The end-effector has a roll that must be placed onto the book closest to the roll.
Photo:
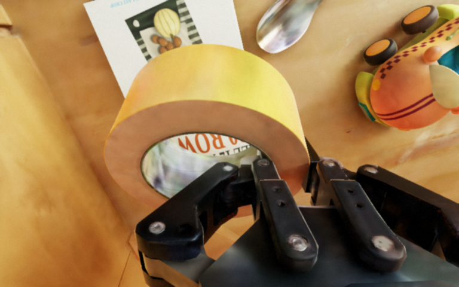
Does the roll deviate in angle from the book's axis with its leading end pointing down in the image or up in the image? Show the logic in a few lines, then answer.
Leading end at (212, 123)
30 mm back along its center line: (209, 155)
If it were straight, that would be at (214, 139)
The difference has a component of 18.8 px down in the image
At about 1.46 px/mm, that's 18.8 / 1.46 = 12.9 mm
Its rear end leans asin(12.9 / 30) = 25° that way, so its leading end points up in the image
So: Up

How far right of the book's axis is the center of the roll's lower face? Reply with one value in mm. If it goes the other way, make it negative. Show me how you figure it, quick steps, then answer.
Leading end at (212, 123), book at (192, 101)
Gap along the axis ≈ 41.3 mm
Pushed straight on, it lands at (211, 107)
Its miss has a component of 18.5 px right
Scale that way ≈ 1.16 px/mm
Offset = 18.5 / 1.16 = 15.9 mm
So: 15.9

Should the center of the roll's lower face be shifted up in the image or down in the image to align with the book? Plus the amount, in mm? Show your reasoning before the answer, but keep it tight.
Leading end at (212, 123), book at (192, 101)
Gap along the axis ≈ 41.3 mm
Pushed straight on, it lands at (211, 107)
Its miss has a component of 7.2 px down in the image
Scale that way ≈ 1.13 px/mm
Offset = 7.2 / 1.13 = 6.4 mm
So: Up, 6.4 mm

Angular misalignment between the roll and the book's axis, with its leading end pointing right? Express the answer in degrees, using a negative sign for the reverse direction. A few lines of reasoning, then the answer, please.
Leading end at (212, 123)
30 mm back along its center line: (209, 155)
If it were straight, that would be at (214, 139)
The difference has a component of 5.3 px left
At about 1.6 px/mm, that's 5.3 / 1.6 = 3.3 mm
Its rear end leans asin(3.3 / 30) = 6° that way, so its leading end points right
So: 6

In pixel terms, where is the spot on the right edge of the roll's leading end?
(295, 127)
